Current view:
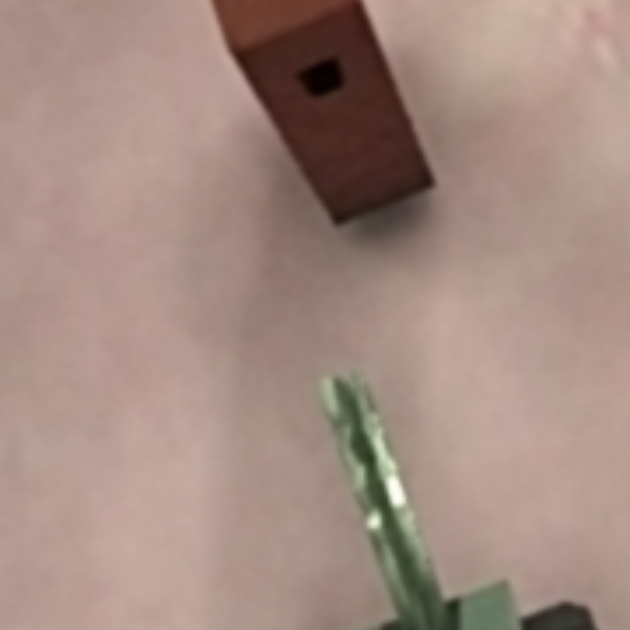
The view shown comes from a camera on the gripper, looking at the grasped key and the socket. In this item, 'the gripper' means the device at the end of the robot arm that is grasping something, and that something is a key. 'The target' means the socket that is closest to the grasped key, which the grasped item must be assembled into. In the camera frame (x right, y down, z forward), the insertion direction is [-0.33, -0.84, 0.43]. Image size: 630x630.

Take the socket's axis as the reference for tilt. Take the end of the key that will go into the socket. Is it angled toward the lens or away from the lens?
Toward the lens
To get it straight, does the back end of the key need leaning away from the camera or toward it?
Toward the camera
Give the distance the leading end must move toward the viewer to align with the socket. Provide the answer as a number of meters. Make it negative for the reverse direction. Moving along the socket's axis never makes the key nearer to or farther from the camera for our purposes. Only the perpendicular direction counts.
+0.0038
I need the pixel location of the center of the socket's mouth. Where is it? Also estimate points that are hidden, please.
[322, 78]
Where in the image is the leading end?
[341, 375]
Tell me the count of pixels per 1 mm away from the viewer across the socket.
4.5
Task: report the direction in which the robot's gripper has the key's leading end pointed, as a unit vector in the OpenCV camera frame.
[-0.33, -0.87, 0.35]
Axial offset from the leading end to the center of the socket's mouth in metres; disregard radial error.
0.0356 m
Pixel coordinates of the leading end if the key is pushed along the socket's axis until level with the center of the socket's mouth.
[254, 121]
